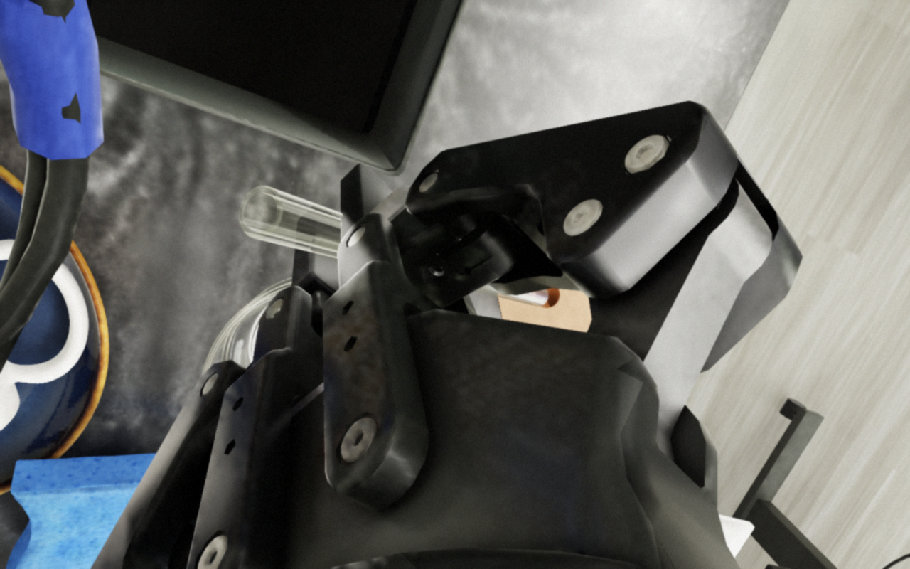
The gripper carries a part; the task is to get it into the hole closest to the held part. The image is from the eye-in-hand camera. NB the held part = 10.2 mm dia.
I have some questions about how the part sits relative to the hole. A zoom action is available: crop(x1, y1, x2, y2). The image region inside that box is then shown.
crop(500, 240, 600, 340)
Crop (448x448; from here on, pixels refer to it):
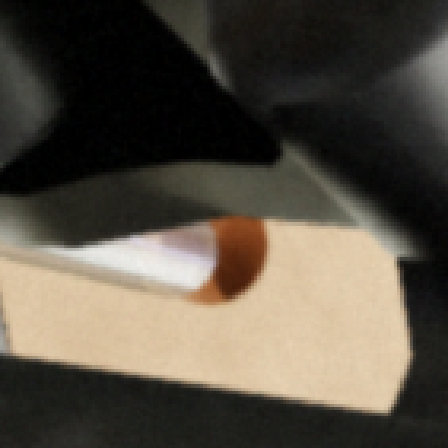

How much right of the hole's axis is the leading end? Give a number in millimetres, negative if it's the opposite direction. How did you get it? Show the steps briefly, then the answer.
Leading end at [172, 250], hole at [208, 245]
Gap along the axis ≈ 27.7 mm
Pushed straight in, it lands at [231, 266]
Its miss has a component of 22.5 px right
Scale that way ≈ 8.37 px/mm
Offset = 22.5 / 8.37 = 2.7 mm
Answer: 2.7

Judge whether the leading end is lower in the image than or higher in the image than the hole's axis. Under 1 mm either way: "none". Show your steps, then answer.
Leading end at [172, 250], hole at [208, 245]
Gap along the axis ≈ 27.7 mm
Pushed straight in, it lands at [231, 266]
Its miss has a component of 21.8 px down in the image
Scale that way ≈ 8.49 px/mm
Offset = 21.8 / 8.49 = 2.6 mm
Answer: Lower

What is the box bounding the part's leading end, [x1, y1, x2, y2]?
[126, 203, 218, 297]

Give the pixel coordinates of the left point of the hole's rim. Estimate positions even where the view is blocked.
[150, 247]

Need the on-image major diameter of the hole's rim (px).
119 px

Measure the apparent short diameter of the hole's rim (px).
115 px

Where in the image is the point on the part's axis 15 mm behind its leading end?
[136, 239]

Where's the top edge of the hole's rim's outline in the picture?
[207, 186]

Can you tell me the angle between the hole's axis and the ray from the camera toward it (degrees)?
14 degrees

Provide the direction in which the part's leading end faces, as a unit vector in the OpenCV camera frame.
[0.37, 0.09, 0.93]
